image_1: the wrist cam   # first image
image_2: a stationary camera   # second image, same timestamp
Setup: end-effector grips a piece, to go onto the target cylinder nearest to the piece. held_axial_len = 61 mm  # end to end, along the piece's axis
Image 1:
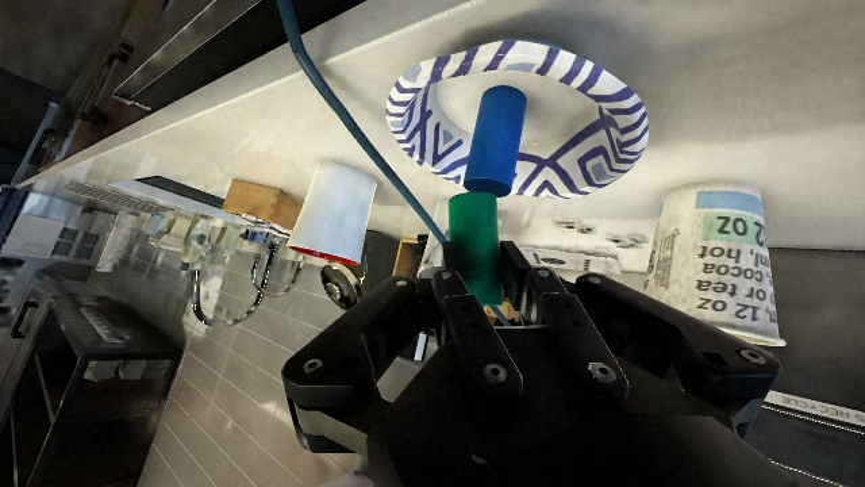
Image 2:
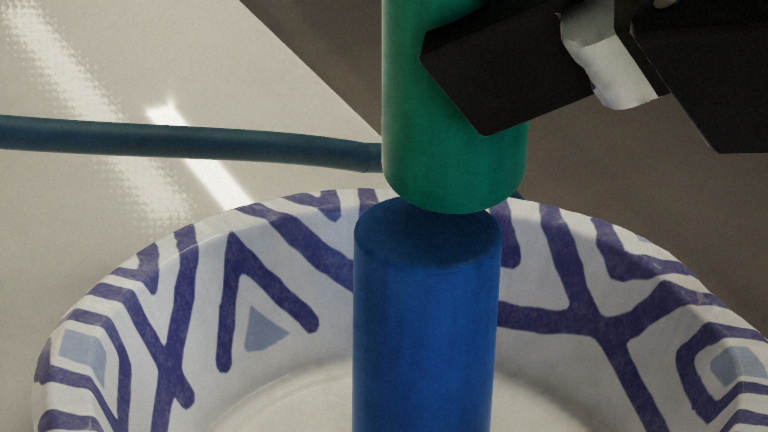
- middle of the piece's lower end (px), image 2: (453, 166)
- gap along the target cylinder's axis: 10.1 mm
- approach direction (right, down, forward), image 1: [0.22, -0.96, 0.18]

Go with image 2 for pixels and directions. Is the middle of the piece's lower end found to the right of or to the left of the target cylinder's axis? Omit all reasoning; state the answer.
right

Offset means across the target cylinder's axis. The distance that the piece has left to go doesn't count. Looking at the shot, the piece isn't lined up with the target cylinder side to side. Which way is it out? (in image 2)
Right
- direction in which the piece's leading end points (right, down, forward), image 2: [0.00, 0.72, 0.70]
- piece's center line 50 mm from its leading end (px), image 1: (476, 286)

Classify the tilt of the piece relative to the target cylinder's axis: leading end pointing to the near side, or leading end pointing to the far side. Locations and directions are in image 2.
far side

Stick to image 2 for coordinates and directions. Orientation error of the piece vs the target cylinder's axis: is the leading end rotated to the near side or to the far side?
far side
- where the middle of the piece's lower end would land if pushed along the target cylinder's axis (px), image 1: (475, 184)
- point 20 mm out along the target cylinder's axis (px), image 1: (480, 220)
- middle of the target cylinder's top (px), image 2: (428, 228)
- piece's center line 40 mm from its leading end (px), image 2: (459, 3)
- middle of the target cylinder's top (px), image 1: (486, 189)
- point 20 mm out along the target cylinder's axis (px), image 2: (430, 138)
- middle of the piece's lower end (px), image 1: (471, 200)

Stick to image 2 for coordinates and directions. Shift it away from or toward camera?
Toward
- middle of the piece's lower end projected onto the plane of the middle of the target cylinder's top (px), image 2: (451, 210)

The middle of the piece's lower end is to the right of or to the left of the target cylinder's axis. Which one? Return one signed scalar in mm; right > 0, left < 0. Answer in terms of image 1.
-7.2

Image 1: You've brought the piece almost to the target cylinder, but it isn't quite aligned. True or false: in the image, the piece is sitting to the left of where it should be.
True
